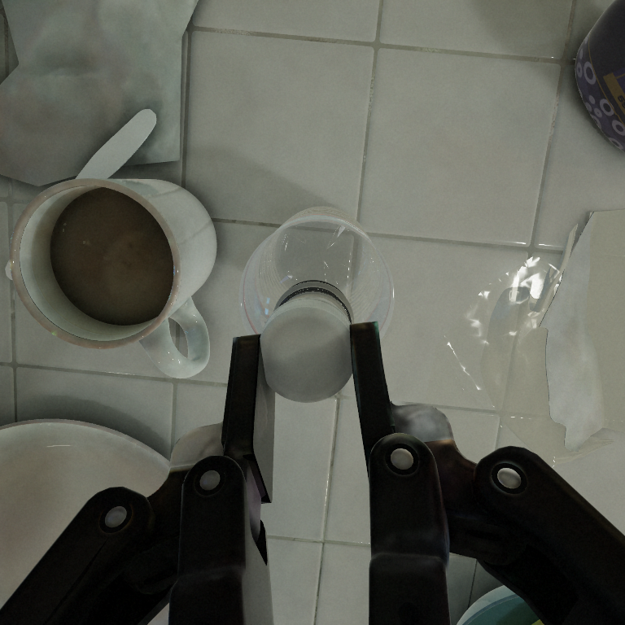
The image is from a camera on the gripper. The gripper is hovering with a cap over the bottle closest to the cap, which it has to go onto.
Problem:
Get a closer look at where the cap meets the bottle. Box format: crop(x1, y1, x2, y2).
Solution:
crop(170, 220, 360, 410)
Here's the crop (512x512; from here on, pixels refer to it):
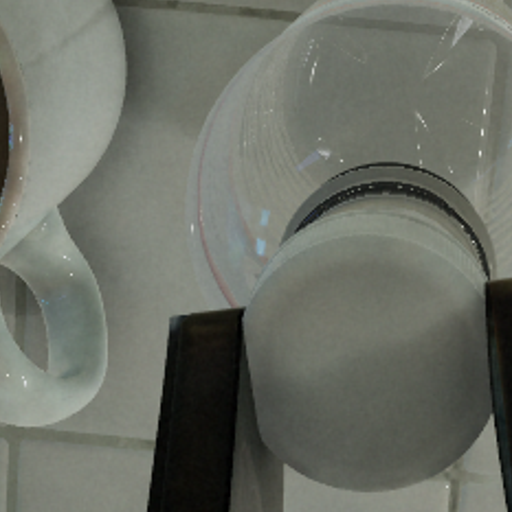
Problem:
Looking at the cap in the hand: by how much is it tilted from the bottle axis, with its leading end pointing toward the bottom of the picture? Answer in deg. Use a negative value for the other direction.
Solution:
1.9
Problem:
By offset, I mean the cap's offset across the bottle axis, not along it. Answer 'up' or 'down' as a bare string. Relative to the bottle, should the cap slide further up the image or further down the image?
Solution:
down
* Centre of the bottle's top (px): (383, 296)
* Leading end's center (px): (372, 334)
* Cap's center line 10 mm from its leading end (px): (368, 360)
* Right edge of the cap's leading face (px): (501, 335)
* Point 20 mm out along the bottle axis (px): (377, 343)
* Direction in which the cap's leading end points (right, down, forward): [0.03, -0.19, 0.98]
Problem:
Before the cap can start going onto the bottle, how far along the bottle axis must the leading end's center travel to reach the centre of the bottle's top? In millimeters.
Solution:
Hard to tell from nearly end-on: probably 10 to 30 mm. A side view would settle it.
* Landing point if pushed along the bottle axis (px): (382, 271)
